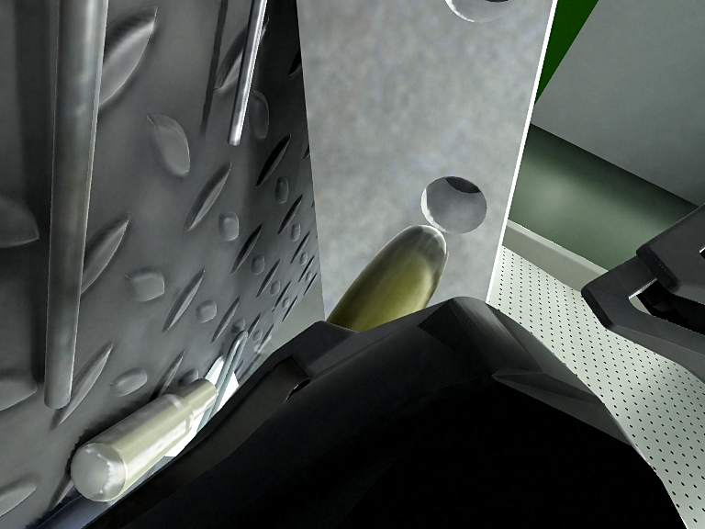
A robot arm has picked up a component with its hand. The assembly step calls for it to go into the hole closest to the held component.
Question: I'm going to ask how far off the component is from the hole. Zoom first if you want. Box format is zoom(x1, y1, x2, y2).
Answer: zoom(250, 70, 510, 330)
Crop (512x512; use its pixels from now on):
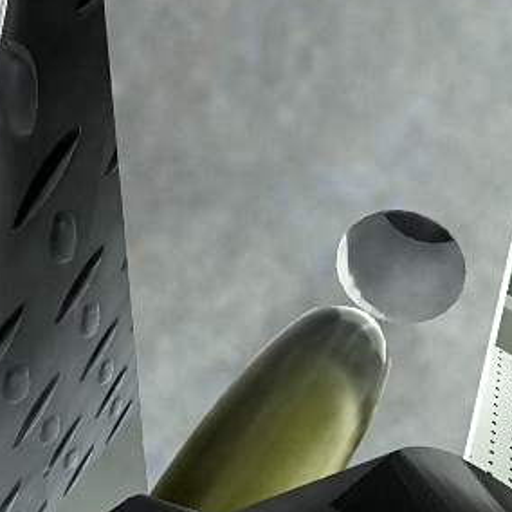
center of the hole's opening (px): (399, 269)
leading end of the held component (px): (352, 334)
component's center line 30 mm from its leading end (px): (256, 471)
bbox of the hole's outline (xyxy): [336, 209, 466, 323]
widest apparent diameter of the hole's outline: 131 px
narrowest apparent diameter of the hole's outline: 112 px
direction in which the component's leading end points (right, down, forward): [0.50, -0.60, 0.62]
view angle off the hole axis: 32°
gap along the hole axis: 12.6 mm
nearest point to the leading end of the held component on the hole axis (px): (380, 313)
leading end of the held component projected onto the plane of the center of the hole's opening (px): (372, 290)
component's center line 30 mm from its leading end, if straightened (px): (288, 470)

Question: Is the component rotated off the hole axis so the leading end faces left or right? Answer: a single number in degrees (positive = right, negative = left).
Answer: +7

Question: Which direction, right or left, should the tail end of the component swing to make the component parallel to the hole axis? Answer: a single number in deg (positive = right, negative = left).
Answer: +7

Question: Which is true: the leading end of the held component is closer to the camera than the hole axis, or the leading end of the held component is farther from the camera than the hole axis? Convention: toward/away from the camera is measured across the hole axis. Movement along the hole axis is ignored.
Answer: farther

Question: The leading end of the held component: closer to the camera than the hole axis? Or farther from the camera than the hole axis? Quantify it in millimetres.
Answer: farther, 5.4 mm

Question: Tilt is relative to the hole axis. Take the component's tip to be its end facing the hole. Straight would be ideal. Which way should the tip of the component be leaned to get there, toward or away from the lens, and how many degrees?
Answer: Away from the lens, 6°

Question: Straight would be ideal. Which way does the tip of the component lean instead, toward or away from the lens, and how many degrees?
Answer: Toward the lens, 6°
